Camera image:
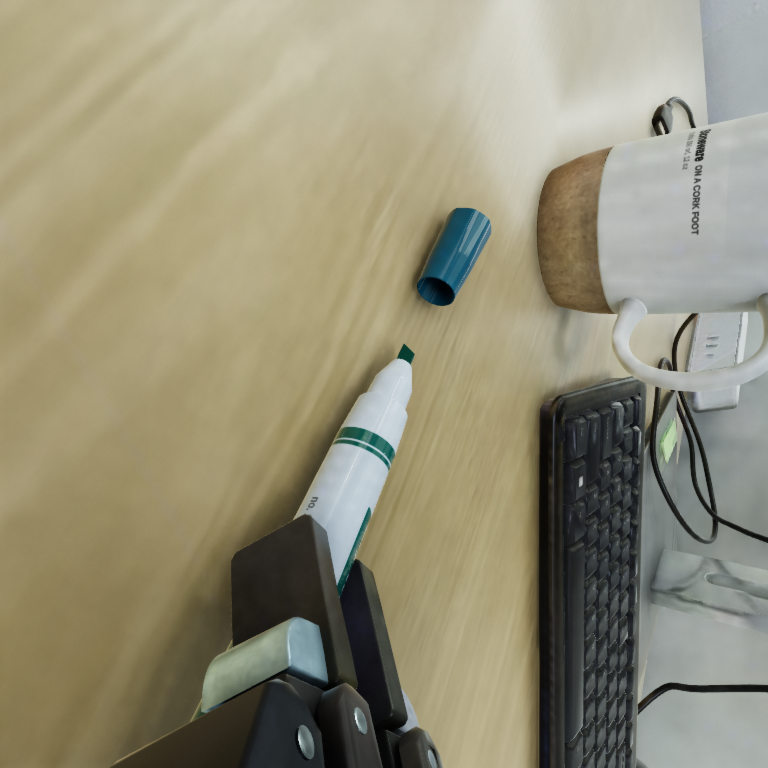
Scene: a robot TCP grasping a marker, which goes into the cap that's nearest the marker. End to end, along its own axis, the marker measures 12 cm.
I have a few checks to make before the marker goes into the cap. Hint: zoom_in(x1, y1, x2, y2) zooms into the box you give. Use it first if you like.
zoom_in(350, 240, 520, 410)
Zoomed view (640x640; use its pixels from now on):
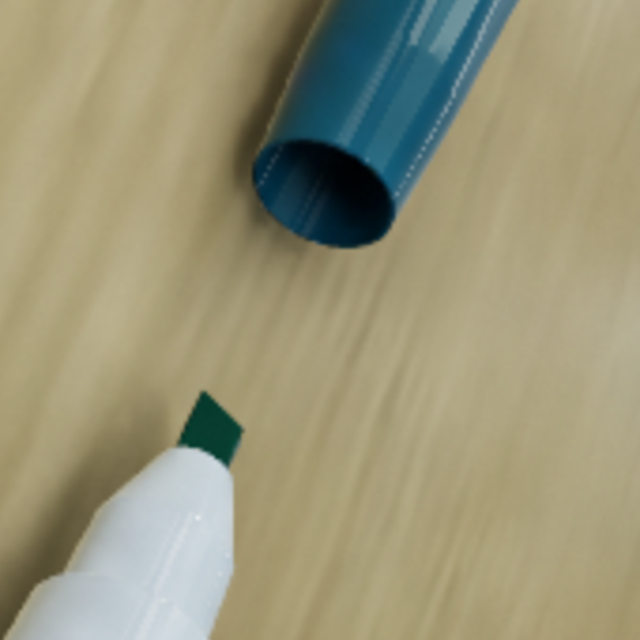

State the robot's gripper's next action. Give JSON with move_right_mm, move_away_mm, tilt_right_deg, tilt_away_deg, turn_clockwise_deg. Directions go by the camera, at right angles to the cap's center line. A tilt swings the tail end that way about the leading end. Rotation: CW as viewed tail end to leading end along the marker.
{"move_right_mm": 0.2, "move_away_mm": 0.6, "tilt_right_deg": -2, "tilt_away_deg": 5, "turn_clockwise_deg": 0}

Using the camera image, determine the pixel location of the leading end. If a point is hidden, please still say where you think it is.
[215, 402]

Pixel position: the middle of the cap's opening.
[322, 194]

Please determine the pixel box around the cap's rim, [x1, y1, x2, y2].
[255, 140, 390, 246]

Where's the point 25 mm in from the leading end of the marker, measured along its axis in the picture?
[109, 636]

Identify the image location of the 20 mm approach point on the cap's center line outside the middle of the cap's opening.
[240, 357]

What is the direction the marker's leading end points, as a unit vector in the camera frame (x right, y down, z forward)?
[0.35, -0.76, 0.55]

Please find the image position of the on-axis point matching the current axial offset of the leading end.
[215, 407]

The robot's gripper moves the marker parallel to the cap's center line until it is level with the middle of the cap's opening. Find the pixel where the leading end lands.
[322, 189]
